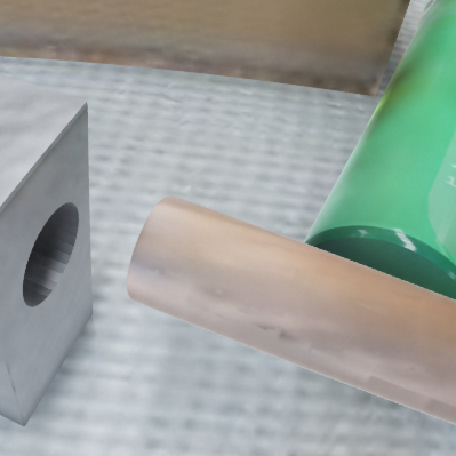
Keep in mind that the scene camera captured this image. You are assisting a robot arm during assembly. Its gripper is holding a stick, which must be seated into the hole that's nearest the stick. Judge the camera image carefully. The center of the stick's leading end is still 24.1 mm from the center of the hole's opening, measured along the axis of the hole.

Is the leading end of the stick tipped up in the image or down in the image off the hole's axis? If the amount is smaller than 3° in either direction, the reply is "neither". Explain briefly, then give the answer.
Leading end at [148, 246]
50 mm back along its center line: [328, 314]
If it were straight, that would be at [327, 316]
The difference has a component of 2.2 px up in the image
At about 3.94 px/mm, that's 2.2 / 3.94 = 0.6 mm
Its back end leans asin(0.6 / 50) = 1° that way, so its leading end points down in the image
So: neither
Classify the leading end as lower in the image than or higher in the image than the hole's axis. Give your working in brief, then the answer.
Leading end at [148, 246], hole at [51, 255]
Gap along the axis ≈ 24.1 mm
Pushed straight in, it lands at [68, 214]
Its miss has a component of 43.8 px up in the image
Scale that way ≈ 3.67 px/mm
Offset = 43.8 / 3.67 = 11.9 mm
So: Higher
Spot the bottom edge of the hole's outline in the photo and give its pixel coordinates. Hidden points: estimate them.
[31, 307]
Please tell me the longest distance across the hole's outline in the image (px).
112 px
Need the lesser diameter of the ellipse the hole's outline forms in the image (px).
38 px
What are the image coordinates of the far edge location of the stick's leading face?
[159, 252]
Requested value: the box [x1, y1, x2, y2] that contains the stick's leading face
[123, 193, 171, 298]
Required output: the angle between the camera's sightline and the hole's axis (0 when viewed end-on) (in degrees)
70°
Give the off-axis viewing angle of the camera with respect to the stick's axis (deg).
76°
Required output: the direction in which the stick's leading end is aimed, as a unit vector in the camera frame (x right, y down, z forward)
[-0.91, -0.35, 0.22]
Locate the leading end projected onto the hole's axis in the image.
[131, 288]
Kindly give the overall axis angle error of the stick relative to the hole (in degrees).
2°
